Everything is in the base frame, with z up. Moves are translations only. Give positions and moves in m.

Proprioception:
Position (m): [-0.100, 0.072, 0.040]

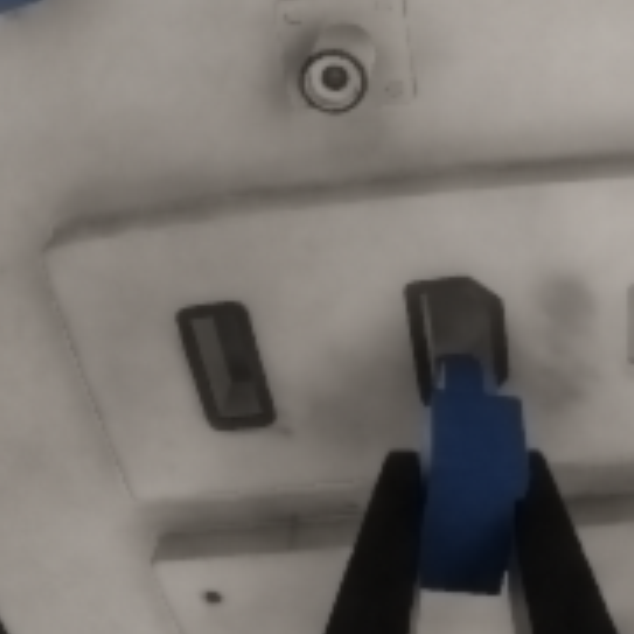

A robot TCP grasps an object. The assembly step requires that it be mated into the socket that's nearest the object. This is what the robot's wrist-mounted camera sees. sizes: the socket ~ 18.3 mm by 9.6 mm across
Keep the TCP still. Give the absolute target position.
[-0.100, 0.072, 0.040]
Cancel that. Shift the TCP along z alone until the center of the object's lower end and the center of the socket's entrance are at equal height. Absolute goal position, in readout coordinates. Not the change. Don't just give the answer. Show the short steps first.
Now at [-0.100, 0.072, 0.040]
Move by [0.000, 0.000, -0.009]
x: -0.100 + 0.000 = -0.100
y: 0.072 + 0.000 = 0.072
z: 0.040 - 0.009 = 0.031
Final answer: [-0.100, 0.072, 0.031]
